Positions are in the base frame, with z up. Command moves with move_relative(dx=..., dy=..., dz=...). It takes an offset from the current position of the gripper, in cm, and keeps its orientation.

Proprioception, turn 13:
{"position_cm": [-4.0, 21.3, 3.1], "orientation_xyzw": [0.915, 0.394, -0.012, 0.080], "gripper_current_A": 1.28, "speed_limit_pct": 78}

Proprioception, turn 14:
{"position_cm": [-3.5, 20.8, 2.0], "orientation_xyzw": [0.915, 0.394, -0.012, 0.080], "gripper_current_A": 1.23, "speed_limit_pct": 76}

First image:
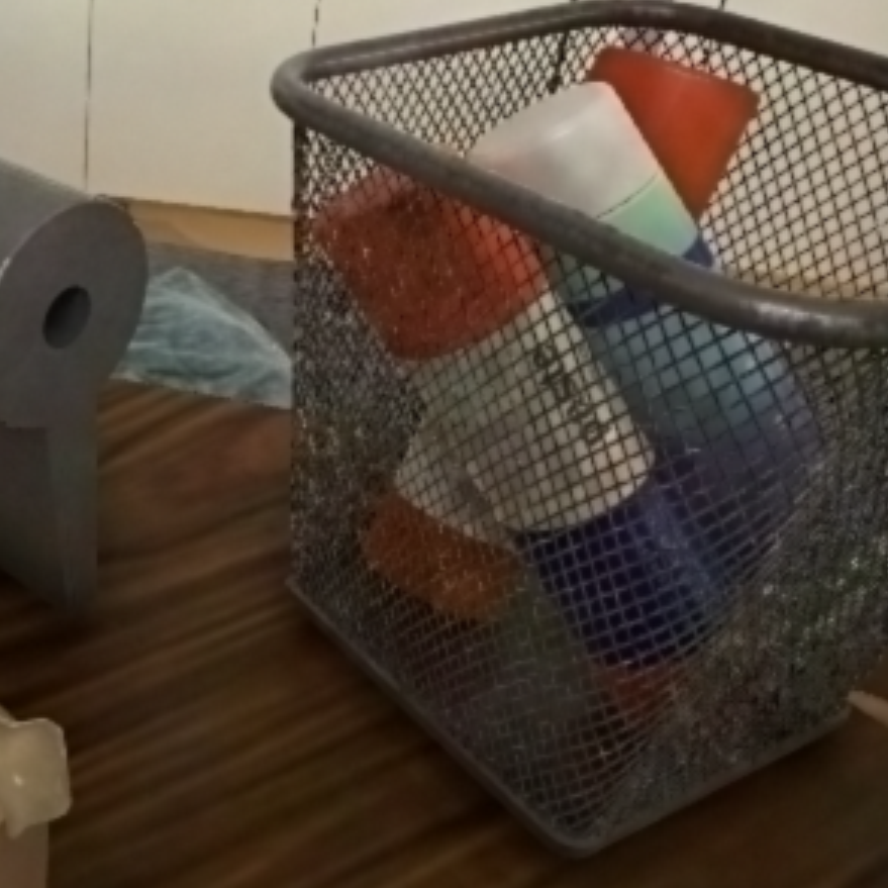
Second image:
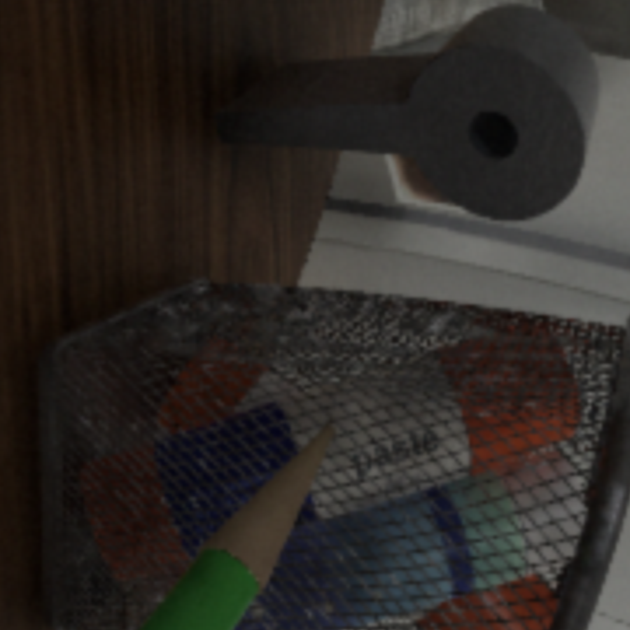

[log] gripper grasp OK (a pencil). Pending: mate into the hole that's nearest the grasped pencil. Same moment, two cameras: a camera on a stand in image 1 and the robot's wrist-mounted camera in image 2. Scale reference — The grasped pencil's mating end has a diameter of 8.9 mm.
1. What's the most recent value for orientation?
[0.915, 0.394, -0.012, 0.080]

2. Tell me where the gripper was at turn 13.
[-4.0, 21.3, 3.1]

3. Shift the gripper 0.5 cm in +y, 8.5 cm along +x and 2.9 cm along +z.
move_relative(dx=8.5, dy=0.5, dz=2.9)
